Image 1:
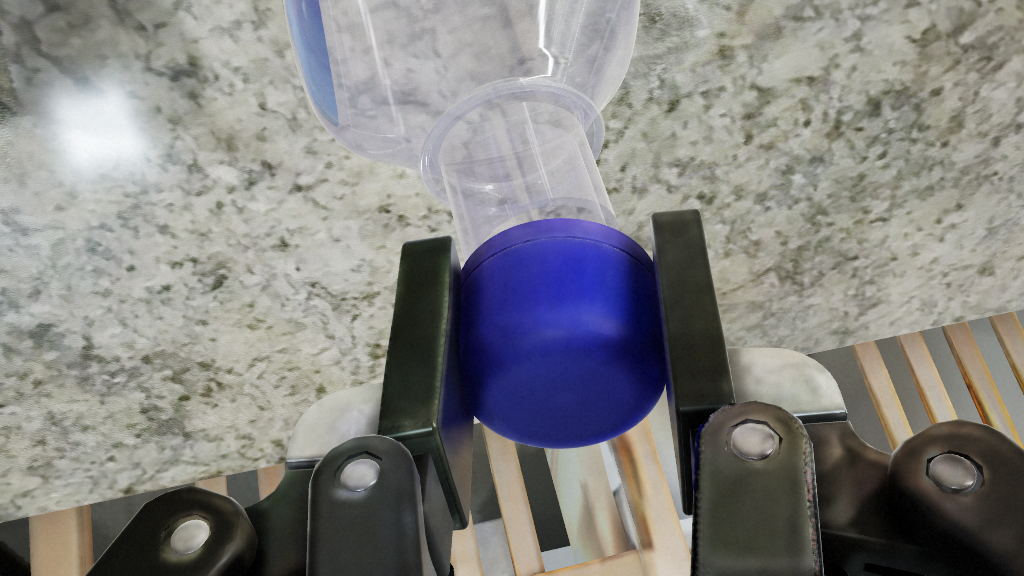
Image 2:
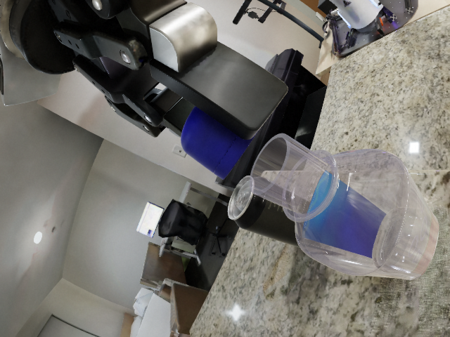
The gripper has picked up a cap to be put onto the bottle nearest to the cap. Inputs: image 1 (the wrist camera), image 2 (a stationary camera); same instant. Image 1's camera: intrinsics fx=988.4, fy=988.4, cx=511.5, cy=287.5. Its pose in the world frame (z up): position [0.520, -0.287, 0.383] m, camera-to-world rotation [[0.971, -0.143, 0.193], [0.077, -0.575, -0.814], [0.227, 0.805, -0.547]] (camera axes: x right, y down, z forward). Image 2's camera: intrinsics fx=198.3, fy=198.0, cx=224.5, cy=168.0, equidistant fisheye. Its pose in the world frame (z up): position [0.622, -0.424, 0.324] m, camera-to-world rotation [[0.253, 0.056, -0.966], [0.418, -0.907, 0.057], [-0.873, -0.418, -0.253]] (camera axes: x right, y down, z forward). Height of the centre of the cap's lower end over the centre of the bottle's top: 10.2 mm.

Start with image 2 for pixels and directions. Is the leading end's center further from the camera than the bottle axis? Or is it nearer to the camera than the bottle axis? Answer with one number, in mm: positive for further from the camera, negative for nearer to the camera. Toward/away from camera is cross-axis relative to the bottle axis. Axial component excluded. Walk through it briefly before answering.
Image 2: leading end at (247, 144), bottle at (267, 163)
Image 1: leading end at (557, 292), bottle at (542, 249)
Let g be the gap along the axis, d the offset away from image 2's camera, and s the offset downward in image 2
s ≈ -2.4 mm
In image 2 it looks 9.6 mm out along the axis: 0.91 g + 0.42 d + 0.01 s = 9.6
In image 1 it looks 0.2 mm across the axis (right is positive): -0.88 d - 0.47 s = 0.2
Solving: g = 10.1 mm, d = 1.1 mm
=> 1.1
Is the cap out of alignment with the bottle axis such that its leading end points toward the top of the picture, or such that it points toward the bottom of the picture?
down
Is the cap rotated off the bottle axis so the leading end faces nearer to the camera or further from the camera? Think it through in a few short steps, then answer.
If it were straight, the cap would be seen about 73° from end-on
It's seen about 88° from end-on
Its back end leans 88 - 73 = 15° further from the camera, so its leading end points nearer to the camera
=> nearer
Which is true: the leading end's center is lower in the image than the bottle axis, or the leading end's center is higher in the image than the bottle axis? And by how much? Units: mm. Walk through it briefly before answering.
Leading end at (247, 144), bottle at (267, 163)
Gap along the axis ≈ 10.2 mm
Pushed straight on, it lands at (269, 156)
Its miss has a component of 6.5 px toward the top of the picture
Scale that way ≈ 2.68 px/mm
Offset = 6.5 / 2.68 = 2.4 mm
=> 2.4 mm higher
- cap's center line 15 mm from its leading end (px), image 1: (561, 368)
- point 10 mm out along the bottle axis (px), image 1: (558, 300)
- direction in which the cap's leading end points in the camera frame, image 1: [-0.01, -0.72, 0.70]
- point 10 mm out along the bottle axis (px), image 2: (245, 151)
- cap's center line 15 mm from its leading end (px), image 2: (212, 121)
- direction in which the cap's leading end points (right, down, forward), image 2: [0.83, 0.56, 0.01]
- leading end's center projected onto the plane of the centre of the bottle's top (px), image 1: (541, 240)
